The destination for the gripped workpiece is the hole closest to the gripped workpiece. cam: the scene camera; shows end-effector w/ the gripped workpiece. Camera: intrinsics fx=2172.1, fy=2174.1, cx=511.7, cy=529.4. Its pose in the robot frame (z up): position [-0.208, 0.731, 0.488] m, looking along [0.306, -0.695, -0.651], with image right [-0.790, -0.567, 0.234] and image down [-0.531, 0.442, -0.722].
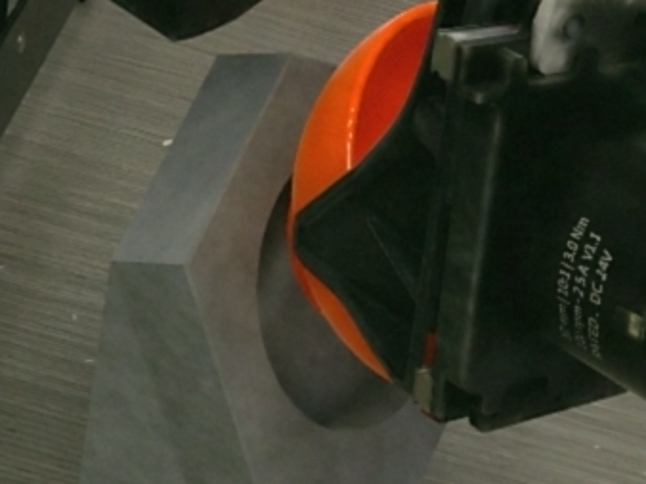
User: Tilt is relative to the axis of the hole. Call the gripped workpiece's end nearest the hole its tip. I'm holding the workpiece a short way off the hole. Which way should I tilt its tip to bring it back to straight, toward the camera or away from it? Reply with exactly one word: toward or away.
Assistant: toward
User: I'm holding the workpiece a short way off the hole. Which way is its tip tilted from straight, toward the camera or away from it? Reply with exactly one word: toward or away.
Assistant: away
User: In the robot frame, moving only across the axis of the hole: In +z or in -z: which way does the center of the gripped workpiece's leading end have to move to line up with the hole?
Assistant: -z
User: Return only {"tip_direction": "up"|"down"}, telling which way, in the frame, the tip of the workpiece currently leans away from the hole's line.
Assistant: {"tip_direction": "down"}
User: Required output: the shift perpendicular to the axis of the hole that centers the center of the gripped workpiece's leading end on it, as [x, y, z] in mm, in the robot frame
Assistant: [-7.1, -8.0, -12.7]
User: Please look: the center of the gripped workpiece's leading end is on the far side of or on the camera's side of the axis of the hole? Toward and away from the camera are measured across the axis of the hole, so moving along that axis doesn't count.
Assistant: camera's side
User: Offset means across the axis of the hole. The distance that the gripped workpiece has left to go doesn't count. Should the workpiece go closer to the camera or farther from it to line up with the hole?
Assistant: Farther
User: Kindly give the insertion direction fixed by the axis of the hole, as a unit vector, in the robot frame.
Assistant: [0.87, 0.00, -0.49]
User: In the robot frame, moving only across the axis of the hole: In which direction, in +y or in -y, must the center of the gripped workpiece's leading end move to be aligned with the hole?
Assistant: -y
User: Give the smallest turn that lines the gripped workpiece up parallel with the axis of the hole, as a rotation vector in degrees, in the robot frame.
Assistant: [-1, -14, -2]
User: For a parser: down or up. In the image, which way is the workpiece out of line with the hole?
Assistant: up
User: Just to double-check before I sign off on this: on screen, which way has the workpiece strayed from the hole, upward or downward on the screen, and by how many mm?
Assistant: Upward, 10.3 mm
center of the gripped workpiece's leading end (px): (346, 249)
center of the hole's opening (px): (357, 285)
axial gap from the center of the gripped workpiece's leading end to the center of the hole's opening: 6.2 mm
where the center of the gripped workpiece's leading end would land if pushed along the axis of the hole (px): (329, 248)
